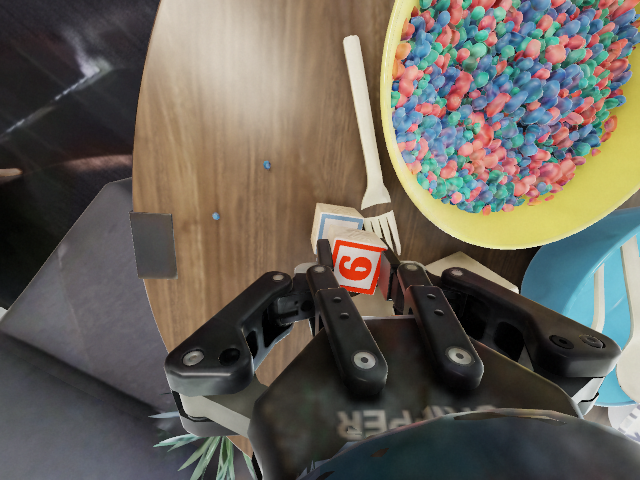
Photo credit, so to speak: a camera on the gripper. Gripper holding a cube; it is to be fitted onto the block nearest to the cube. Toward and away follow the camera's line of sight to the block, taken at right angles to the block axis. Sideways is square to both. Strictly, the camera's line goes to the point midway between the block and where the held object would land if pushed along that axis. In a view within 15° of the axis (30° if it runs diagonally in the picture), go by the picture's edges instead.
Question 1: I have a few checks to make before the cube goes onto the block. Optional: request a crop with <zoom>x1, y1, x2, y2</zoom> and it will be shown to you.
<zoom>290, 190, 400, 300</zoom>
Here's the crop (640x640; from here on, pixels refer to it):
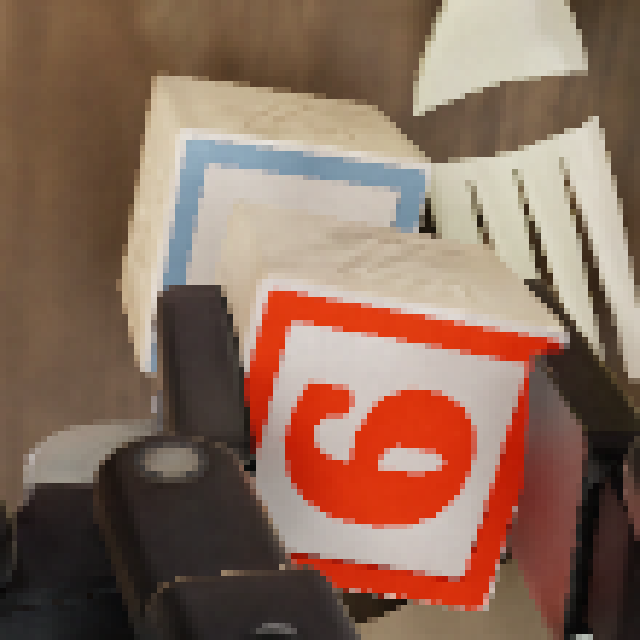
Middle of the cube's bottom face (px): (332, 348)
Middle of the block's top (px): (286, 273)
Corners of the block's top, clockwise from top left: (186, 136), (431, 169), (379, 400), (145, 374)
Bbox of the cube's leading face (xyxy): [172, 195, 497, 492]
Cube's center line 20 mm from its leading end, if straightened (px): (375, 422)
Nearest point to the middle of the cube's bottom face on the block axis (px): (299, 296)
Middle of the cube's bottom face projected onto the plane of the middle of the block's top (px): (318, 324)
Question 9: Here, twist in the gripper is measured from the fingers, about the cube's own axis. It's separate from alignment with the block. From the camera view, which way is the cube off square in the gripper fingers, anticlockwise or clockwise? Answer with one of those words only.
clockwise
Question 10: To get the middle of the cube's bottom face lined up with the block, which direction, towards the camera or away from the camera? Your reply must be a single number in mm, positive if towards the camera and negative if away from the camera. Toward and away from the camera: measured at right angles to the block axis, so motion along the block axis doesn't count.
7.5
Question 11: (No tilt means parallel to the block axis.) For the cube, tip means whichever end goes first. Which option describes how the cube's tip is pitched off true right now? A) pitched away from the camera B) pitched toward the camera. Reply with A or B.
A
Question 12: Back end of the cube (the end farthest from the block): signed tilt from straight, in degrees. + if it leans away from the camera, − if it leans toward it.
-4°
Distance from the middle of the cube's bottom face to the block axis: 7.5 mm
